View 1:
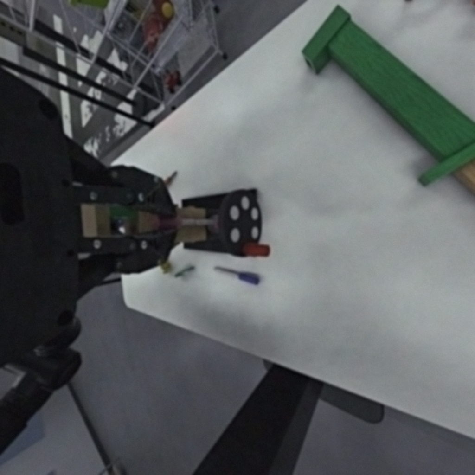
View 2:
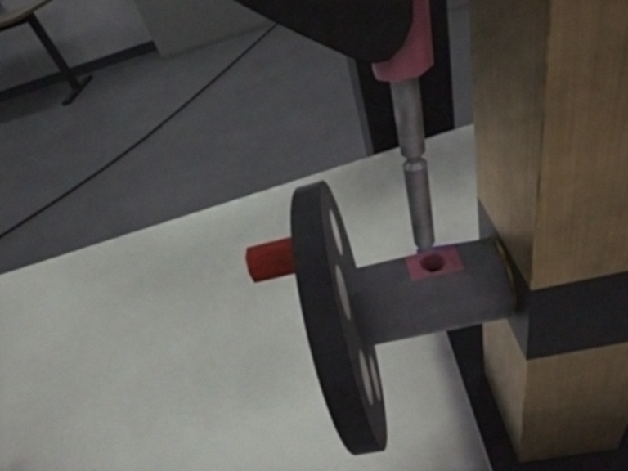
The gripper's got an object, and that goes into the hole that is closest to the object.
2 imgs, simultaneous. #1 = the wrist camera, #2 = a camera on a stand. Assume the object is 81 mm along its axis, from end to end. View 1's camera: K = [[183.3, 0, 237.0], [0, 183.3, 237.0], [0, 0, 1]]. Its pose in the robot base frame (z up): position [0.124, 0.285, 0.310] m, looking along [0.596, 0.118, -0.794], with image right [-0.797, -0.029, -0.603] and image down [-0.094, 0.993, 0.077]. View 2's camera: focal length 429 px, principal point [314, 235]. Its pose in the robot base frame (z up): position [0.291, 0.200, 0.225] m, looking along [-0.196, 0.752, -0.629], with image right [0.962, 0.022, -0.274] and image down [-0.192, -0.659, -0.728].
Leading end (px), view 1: [214, 222]
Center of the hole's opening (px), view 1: [218, 224]
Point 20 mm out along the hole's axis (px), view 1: [207, 224]
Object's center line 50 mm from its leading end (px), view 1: [182, 222]
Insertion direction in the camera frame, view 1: [0.60, -0.08, 0.79]
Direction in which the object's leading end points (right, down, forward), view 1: [0.62, -0.07, 0.78]
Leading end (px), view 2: [425, 249]
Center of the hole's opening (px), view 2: [433, 262]
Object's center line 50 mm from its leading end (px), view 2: [405, 91]
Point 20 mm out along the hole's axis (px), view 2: [426, 214]
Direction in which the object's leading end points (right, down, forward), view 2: [0.25, 0.73, 0.64]
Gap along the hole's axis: 9 mm
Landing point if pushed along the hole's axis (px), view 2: [428, 270]
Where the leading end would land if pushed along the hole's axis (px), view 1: [219, 222]
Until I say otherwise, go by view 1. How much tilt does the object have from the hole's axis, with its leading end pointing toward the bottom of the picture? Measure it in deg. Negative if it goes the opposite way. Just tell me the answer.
1
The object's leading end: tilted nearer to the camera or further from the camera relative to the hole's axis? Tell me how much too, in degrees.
Nearer, 1°
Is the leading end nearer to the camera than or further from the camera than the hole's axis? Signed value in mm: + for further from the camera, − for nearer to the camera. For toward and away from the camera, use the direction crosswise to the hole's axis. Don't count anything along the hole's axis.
-2
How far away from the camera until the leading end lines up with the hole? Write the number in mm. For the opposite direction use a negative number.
2
